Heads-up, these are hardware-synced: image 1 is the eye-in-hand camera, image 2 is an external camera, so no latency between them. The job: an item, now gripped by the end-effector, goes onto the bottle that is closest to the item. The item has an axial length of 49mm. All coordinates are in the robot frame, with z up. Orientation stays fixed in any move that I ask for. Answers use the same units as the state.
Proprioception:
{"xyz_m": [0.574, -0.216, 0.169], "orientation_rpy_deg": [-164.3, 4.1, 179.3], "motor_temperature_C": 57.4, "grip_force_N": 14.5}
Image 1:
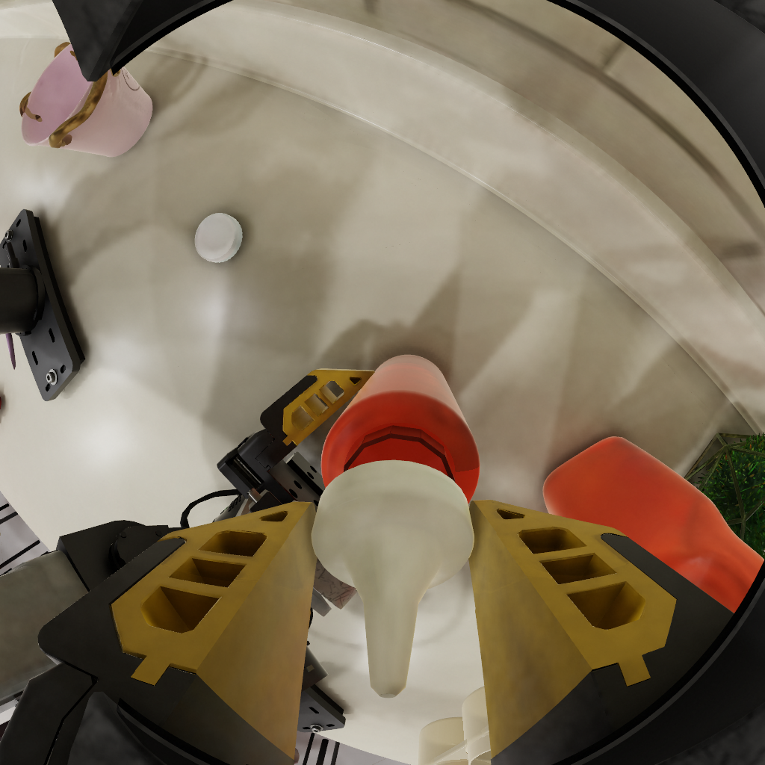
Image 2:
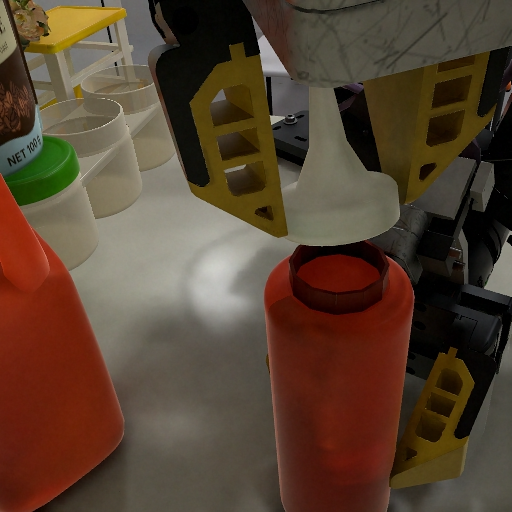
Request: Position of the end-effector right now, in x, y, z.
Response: [0.574, -0.216, 0.169]
